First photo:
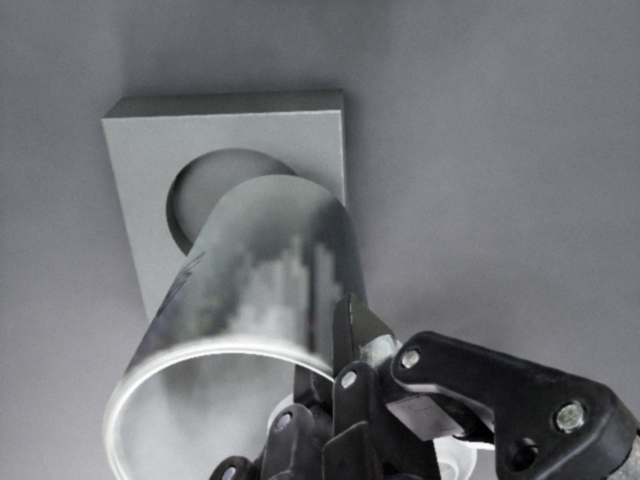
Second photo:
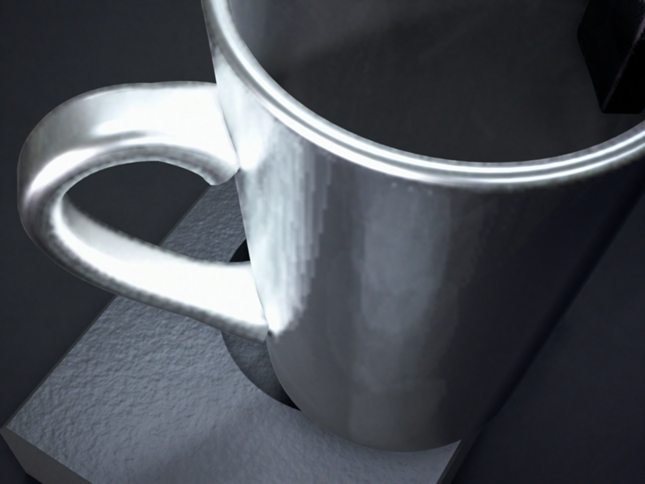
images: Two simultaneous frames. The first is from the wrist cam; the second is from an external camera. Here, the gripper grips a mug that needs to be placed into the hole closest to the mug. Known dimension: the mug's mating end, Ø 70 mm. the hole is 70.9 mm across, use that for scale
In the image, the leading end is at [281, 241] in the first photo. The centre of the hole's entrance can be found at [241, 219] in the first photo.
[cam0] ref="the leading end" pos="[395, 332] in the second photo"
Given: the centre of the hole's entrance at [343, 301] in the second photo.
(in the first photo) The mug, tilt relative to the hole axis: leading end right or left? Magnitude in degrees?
left, 1 degree
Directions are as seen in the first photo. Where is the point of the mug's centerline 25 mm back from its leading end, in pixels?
[276, 271]
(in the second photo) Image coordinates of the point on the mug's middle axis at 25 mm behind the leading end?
[404, 285]
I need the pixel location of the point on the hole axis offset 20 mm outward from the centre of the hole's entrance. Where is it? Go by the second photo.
[345, 263]
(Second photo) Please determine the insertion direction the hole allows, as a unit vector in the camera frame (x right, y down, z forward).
[-0.01, 0.55, 0.83]
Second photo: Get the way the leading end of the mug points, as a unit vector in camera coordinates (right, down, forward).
[-0.03, 0.54, 0.84]
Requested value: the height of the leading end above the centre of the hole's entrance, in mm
10.6 mm
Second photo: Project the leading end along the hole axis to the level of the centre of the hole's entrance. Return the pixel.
[392, 351]
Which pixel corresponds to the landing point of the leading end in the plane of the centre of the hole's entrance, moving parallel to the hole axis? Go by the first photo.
[284, 229]
